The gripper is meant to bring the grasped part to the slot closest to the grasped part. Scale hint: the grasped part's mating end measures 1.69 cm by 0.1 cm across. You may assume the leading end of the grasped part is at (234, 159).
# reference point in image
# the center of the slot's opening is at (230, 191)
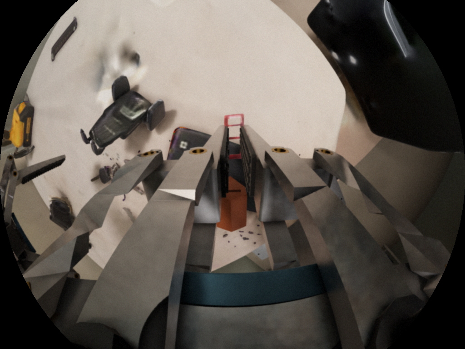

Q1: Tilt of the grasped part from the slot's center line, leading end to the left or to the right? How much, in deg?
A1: Right, 1 degree

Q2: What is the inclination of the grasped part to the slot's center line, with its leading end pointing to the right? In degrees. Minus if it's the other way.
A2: 1

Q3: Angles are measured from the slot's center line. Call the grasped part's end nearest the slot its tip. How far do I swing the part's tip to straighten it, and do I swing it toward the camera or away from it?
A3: 8°, toward the camera

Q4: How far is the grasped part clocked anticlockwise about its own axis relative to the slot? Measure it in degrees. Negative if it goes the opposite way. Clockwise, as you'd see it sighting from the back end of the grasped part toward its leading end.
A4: 6

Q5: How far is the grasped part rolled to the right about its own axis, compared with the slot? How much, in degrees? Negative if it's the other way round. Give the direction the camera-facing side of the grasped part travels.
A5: 6

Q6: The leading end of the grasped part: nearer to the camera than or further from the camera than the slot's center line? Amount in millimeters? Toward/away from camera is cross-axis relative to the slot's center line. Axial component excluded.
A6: Hard to tell from this view: somewhere between 9.0 mm nearer and 1.0 mm further. A closer look or another angle would help.
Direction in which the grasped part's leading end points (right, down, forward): [0.03, 0.88, 0.46]
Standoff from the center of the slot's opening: 34.0 mm
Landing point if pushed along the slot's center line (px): (234, 193)
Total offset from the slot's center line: 7.1 mm
